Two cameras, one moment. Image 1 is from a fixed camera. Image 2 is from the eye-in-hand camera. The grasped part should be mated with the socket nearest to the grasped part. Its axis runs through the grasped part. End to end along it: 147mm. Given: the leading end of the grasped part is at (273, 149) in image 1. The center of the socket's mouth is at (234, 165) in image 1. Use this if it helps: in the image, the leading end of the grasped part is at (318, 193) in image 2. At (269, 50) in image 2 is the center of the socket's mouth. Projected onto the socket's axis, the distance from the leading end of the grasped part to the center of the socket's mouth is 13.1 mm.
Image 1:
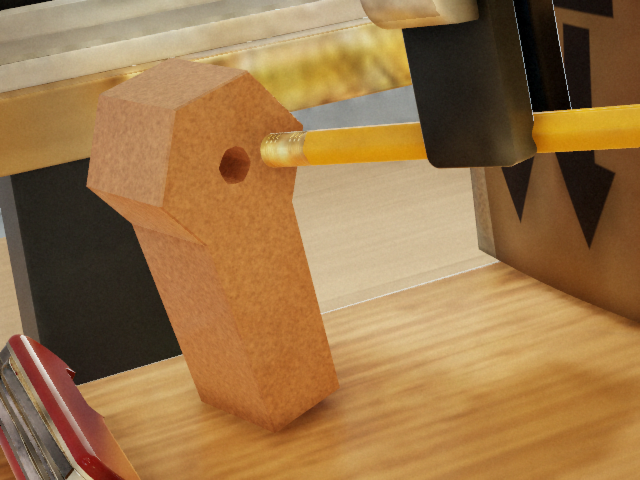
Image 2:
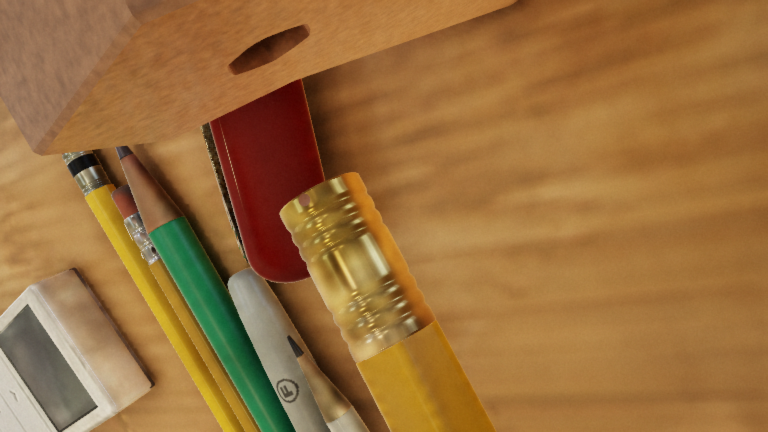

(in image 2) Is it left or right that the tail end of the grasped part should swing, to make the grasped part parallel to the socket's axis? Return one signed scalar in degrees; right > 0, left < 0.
1
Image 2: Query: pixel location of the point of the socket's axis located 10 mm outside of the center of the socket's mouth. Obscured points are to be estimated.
(324, 150)
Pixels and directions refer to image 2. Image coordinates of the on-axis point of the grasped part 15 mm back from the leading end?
(405, 359)
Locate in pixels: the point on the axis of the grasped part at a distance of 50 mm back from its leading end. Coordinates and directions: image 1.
(448, 138)
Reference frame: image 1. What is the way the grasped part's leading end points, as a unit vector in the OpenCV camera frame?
[-0.69, 0.00, 0.73]
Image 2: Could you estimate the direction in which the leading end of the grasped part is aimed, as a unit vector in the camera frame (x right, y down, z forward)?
[-0.47, -0.87, 0.12]
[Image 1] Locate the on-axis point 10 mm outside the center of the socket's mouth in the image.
(262, 172)
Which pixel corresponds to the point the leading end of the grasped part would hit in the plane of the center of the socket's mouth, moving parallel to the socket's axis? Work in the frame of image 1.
(235, 141)
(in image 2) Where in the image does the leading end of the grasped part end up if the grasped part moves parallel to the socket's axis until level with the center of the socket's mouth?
(239, 50)
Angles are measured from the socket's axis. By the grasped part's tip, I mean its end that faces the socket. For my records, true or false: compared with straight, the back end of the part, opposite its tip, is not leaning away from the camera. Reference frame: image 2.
True
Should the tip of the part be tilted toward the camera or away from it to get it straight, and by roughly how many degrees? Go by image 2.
Toward the camera, 11°
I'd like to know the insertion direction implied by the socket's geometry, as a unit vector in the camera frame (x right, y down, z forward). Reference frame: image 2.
[-0.48, -0.88, -0.06]
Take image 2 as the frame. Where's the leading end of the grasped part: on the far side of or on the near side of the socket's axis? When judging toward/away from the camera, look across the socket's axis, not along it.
near side
